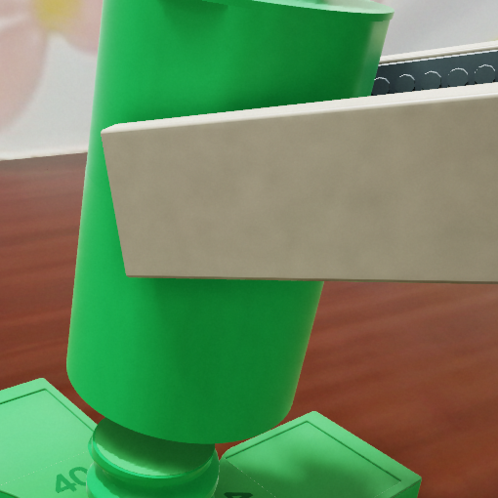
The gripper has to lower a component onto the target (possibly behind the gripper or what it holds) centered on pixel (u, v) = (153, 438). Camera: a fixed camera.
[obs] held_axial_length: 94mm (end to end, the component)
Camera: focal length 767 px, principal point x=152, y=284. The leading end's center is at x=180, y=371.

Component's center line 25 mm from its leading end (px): x=202, y=247
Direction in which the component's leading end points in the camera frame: [-0.13, 0.89, 0.44]
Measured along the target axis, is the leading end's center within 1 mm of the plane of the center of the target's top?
No
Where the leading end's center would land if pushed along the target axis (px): x=177, y=404
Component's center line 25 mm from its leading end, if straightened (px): x=191, y=244
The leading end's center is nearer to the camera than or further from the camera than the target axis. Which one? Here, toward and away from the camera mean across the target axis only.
Further
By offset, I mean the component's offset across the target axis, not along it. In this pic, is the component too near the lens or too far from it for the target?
Too far
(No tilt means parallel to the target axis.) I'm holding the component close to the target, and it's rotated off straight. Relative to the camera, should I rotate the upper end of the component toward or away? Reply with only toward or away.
away
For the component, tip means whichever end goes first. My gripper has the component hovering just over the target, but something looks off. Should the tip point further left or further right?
Further right.
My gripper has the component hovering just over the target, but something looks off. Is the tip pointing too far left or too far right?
Too far left.
